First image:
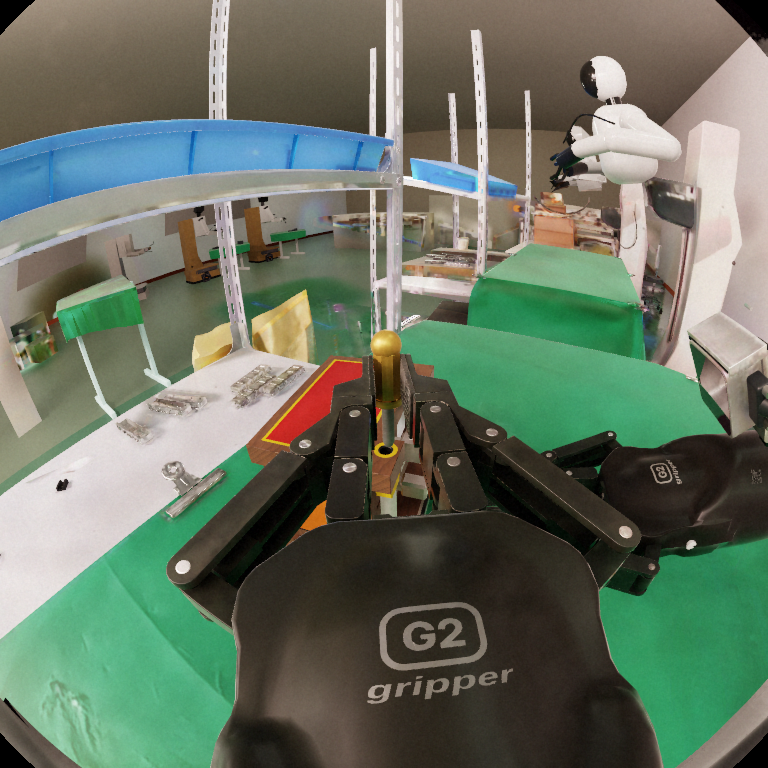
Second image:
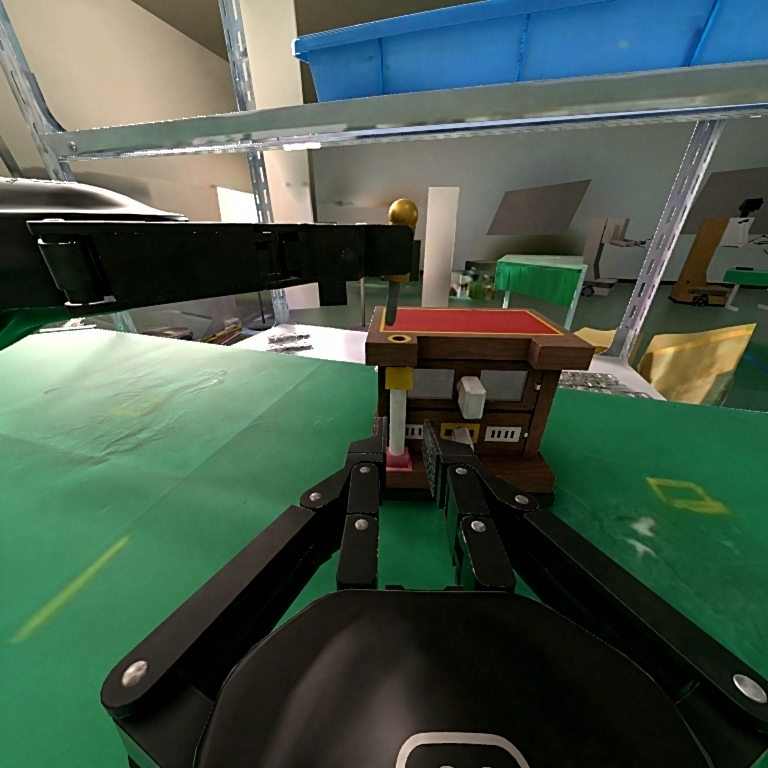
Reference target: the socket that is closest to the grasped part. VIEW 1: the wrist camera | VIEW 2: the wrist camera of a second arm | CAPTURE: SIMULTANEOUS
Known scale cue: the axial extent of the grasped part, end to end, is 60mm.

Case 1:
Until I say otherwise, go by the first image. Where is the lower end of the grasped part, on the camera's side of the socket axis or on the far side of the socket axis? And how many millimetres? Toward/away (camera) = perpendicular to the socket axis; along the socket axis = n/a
Camera's side, 6.7 mm

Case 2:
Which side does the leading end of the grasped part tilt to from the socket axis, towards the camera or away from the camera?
Towards

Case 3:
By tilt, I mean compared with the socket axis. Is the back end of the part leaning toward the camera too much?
No

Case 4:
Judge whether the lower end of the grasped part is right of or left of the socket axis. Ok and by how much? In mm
Right, 1.7 mm

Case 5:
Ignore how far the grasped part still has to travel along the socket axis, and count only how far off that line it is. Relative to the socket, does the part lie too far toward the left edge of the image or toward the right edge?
It lies too far toward the right edge.

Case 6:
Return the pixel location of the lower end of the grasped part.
[388, 445]

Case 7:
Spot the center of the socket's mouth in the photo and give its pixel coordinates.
[385, 449]

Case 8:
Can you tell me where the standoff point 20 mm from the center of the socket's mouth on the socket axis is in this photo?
[384, 419]

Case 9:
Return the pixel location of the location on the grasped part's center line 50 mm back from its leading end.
[386, 351]

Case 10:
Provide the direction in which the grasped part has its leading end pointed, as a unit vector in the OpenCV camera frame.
[0.03, 0.92, 0.39]

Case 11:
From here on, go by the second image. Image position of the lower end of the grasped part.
[389, 325]

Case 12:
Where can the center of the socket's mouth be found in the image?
[399, 338]

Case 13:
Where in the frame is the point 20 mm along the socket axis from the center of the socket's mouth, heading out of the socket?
[400, 302]

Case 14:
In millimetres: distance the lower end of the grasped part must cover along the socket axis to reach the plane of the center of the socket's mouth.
8.6 mm

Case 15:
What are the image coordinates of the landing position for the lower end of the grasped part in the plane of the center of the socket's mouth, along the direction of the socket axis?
[389, 340]

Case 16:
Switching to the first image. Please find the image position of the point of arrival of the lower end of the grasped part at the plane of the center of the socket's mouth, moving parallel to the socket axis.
[389, 457]
